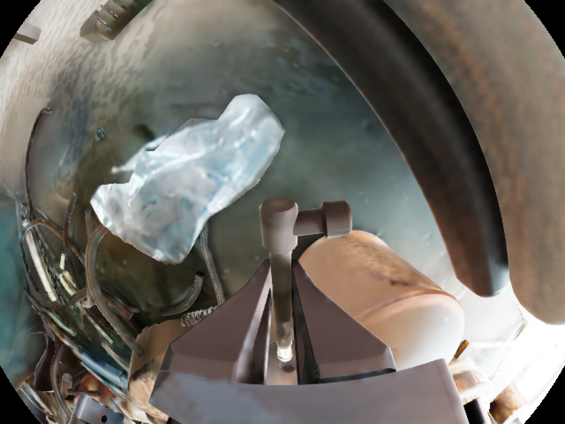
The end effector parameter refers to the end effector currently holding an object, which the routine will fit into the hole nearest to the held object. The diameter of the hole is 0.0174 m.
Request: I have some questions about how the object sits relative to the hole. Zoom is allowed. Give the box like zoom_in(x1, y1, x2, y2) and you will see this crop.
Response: zoom_in(250, 300, 350, 400)
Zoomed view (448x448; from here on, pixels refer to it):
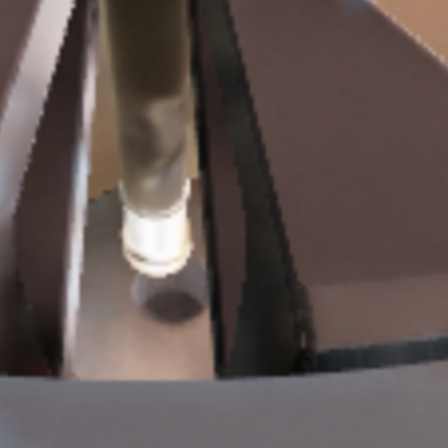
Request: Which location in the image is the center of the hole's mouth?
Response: (172, 289)
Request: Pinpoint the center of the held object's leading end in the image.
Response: (157, 249)
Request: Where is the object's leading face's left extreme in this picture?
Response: (124, 249)
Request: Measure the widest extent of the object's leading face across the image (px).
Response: 65 px
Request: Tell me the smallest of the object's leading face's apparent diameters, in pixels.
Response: 56 px
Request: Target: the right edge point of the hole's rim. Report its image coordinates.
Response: (212, 288)
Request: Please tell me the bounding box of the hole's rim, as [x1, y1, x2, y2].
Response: [132, 255, 212, 324]
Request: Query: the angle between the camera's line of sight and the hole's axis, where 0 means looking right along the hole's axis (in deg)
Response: 19.9°
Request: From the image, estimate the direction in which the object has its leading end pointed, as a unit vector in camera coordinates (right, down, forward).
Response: [0.03, 0.86, 0.51]
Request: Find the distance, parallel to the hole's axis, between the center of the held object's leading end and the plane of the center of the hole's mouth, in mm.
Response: Can't tell exactly at this size: roughly 19 to 44 mm. A closer look would settle it.
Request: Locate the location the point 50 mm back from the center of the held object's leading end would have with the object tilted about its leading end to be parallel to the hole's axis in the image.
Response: (154, 137)
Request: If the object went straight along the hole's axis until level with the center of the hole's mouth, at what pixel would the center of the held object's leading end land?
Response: (158, 289)
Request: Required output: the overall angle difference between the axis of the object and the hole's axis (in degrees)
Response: 0.6°
